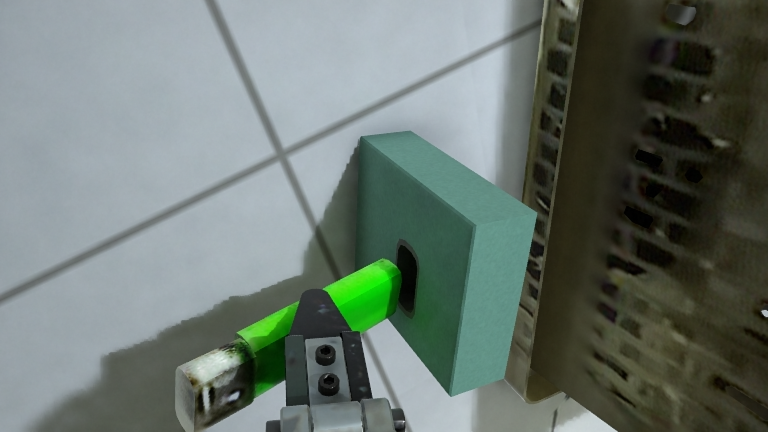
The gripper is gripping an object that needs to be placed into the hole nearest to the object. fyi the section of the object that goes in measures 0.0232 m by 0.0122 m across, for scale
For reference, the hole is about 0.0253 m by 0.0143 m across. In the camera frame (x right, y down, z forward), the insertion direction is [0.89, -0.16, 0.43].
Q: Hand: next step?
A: Tilt the object's tail end 11 degrees up in the image and 13 degrees away from the camera, pivoting on its leading end. Twist it 8 degrees counterclockwise, as seen from its tail end. Move the object 1.3 mm up in the image and 5.0 mm toward the camera. Then guide it straight in.

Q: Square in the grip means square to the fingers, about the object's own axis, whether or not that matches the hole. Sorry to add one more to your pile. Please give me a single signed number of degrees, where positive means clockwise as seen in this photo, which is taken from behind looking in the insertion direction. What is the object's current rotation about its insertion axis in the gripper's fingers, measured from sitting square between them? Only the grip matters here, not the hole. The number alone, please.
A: 6

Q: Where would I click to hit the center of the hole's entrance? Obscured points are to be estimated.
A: (405, 279)

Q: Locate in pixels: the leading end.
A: (387, 287)

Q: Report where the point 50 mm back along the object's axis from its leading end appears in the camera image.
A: (273, 346)

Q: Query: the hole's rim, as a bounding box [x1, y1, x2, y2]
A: [395, 244, 417, 312]

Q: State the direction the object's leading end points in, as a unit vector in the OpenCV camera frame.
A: [0.72, -0.30, 0.62]

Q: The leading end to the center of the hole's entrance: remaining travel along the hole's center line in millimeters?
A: 5.6 mm

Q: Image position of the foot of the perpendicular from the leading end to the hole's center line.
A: (392, 282)

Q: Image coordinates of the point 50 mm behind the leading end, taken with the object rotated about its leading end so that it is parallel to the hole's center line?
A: (254, 319)

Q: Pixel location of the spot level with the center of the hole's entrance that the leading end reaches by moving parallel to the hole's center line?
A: (400, 283)
